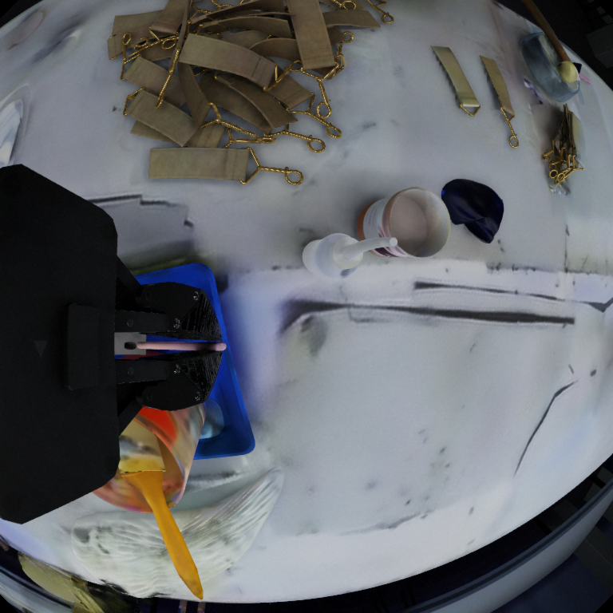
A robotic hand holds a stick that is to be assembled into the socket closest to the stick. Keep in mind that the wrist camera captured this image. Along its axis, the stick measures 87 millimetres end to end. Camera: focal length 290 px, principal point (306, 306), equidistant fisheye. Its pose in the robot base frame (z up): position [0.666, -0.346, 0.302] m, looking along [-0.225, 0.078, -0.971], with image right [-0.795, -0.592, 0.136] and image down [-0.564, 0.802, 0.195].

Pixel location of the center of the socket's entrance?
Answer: (130, 345)
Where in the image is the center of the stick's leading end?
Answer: (141, 345)
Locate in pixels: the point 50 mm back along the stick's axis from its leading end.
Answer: (182, 346)
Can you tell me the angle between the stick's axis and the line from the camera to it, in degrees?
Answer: 37 deg
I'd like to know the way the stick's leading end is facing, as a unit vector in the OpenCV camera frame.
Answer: [-0.94, 0.07, 0.34]
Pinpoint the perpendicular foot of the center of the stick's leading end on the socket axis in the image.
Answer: (139, 346)
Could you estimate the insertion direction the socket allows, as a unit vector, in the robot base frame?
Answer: [0.61, 0.61, -0.50]
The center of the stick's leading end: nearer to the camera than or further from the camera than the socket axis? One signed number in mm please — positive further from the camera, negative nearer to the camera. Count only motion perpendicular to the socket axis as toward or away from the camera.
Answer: 2.1
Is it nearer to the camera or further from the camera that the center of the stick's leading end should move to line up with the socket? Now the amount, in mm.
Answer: Nearer, 2.1 mm
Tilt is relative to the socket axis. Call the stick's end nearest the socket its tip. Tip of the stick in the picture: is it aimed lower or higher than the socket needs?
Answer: lower
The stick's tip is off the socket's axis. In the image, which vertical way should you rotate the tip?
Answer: Up
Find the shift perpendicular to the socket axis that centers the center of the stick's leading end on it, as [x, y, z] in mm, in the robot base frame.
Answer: [0.6, 1.1, 2.1]
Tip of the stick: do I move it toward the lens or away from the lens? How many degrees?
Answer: Away from the lens, 4°
